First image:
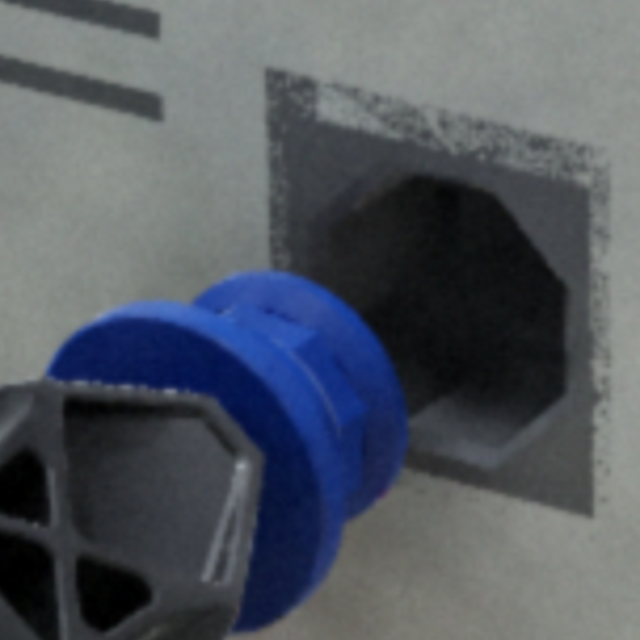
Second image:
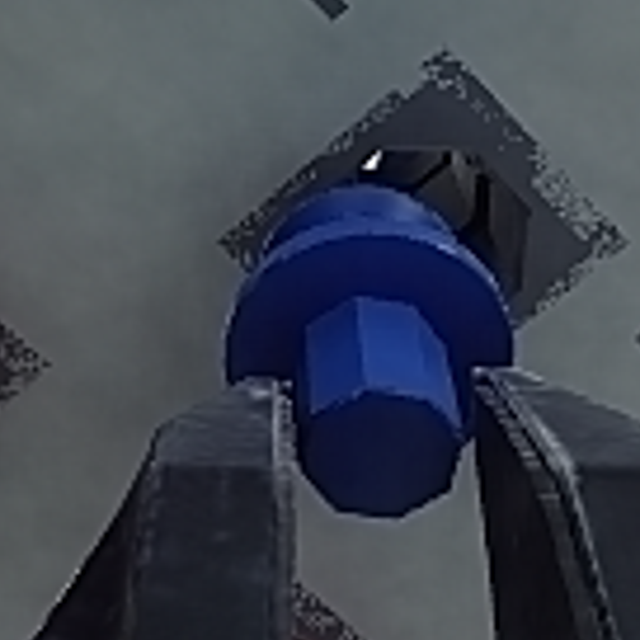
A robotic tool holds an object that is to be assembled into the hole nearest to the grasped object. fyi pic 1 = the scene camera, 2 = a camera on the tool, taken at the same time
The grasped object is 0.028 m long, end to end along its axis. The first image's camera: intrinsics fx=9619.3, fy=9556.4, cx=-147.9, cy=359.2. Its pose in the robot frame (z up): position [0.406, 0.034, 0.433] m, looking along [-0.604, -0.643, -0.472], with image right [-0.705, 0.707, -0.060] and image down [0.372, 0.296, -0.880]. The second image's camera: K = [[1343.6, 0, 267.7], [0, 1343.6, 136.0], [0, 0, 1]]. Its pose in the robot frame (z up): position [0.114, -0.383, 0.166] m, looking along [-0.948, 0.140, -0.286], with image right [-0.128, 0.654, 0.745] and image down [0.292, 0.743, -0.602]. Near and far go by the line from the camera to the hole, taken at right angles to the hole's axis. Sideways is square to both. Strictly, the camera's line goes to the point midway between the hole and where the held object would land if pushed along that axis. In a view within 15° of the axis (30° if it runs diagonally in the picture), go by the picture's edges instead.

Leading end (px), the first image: [310, 383]
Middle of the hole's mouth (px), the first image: [440, 312]
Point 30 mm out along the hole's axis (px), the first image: [178, 476]
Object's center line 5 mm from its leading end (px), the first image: [267, 413]
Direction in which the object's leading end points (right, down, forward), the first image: [0.59, -0.39, 0.71]
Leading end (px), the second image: [358, 267]
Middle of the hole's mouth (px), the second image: [416, 245]
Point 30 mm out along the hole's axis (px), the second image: [463, 419]
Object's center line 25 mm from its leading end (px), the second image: [378, 431]
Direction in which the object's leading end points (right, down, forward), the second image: [0.00, -0.38, 0.92]
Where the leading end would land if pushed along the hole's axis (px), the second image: [351, 231]
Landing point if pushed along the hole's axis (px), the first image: [374, 343]

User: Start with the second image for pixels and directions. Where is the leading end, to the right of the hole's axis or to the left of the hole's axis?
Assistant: Left

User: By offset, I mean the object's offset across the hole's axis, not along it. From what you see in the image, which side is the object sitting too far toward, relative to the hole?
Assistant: The left

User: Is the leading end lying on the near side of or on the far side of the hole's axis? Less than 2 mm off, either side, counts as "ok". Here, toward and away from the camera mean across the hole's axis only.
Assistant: Near side

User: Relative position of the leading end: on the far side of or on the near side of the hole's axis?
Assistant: Near side

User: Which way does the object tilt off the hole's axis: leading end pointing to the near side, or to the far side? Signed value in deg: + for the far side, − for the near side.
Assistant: -1.5

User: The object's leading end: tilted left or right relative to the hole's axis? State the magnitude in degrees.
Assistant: Right, 1.3°

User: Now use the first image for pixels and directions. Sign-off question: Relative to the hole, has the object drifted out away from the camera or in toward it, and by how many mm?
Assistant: Out away from the camera, 6.3 mm

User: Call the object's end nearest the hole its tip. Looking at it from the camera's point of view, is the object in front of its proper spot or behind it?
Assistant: behind
